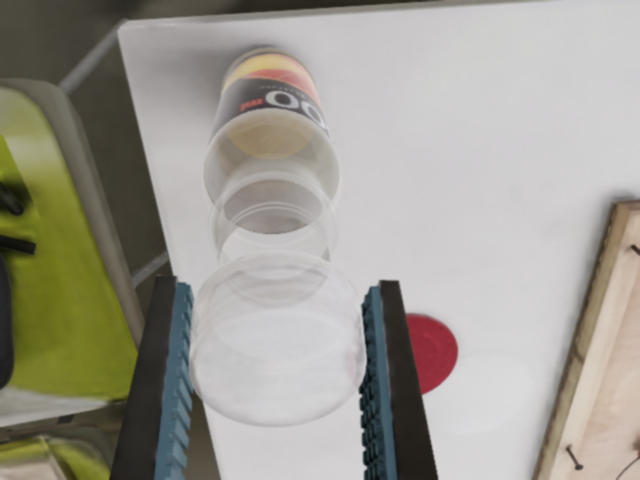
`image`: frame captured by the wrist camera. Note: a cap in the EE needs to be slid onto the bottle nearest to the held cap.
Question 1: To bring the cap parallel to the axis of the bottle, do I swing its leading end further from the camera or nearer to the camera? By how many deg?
further, 5 deg
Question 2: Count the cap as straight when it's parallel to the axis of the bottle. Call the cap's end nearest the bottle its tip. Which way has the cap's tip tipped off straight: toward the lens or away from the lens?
Toward the lens, by 5°.
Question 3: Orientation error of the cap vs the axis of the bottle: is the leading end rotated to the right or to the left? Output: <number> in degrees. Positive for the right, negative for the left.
0
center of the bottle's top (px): (275, 259)
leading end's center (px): (277, 313)
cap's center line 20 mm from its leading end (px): (279, 375)
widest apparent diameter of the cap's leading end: 167 px
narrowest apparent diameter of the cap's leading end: 123 px
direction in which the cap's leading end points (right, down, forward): [-0.09, -0.58, 0.81]
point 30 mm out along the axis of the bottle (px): (276, 324)
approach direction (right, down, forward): [-0.08, -0.50, 0.86]
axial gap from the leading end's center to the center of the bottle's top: 25 mm
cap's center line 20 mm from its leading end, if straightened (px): (278, 369)
